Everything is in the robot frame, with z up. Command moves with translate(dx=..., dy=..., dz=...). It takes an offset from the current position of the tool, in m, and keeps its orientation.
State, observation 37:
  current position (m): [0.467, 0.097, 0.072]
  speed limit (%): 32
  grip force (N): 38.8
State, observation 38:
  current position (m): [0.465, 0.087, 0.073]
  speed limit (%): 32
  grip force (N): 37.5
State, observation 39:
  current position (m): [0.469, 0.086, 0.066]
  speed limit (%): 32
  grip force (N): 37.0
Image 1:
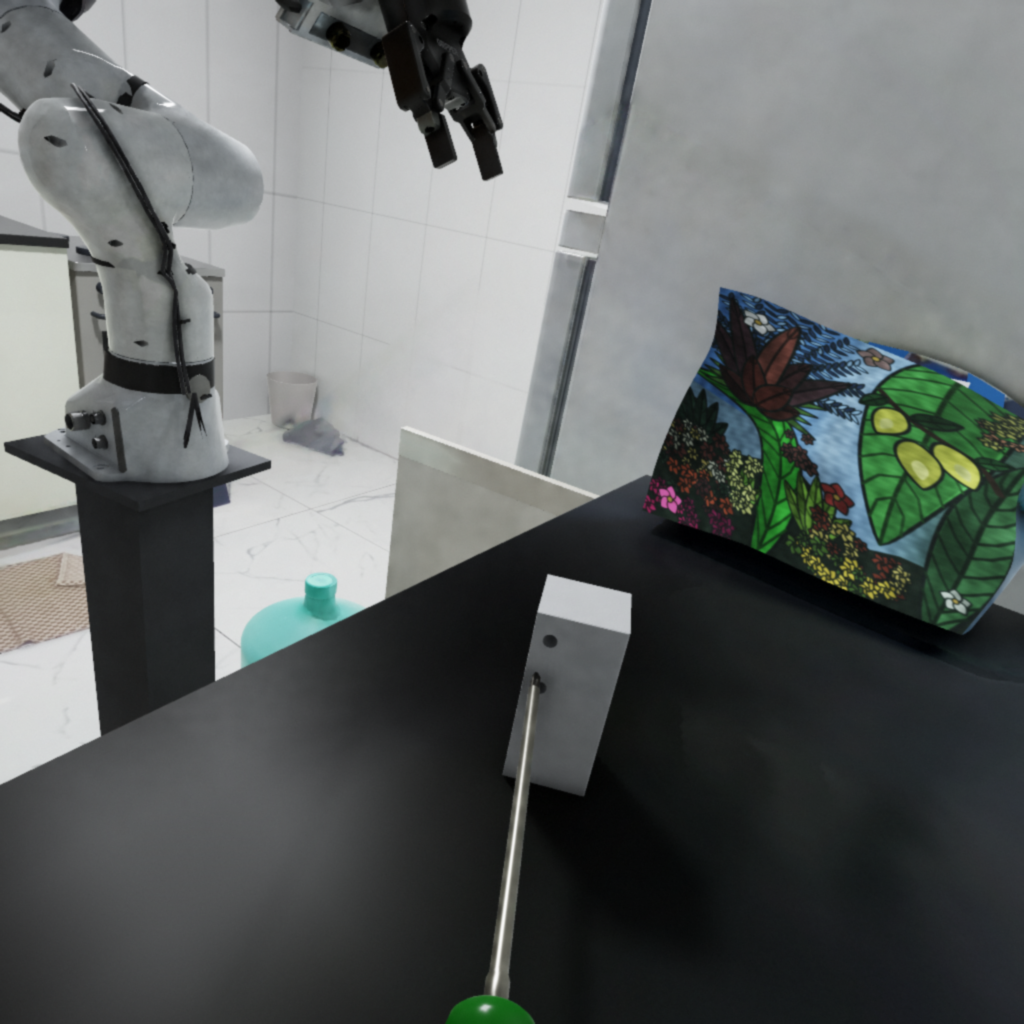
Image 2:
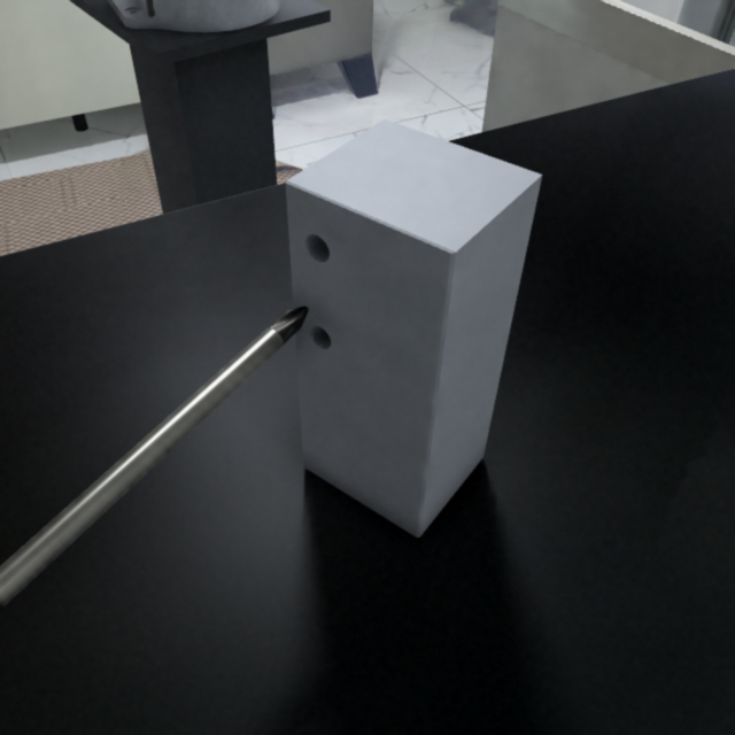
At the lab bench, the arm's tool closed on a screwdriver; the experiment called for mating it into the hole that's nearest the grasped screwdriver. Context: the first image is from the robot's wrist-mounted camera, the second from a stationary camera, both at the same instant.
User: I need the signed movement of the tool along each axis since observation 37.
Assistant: [0.002, -0.011, -0.006]
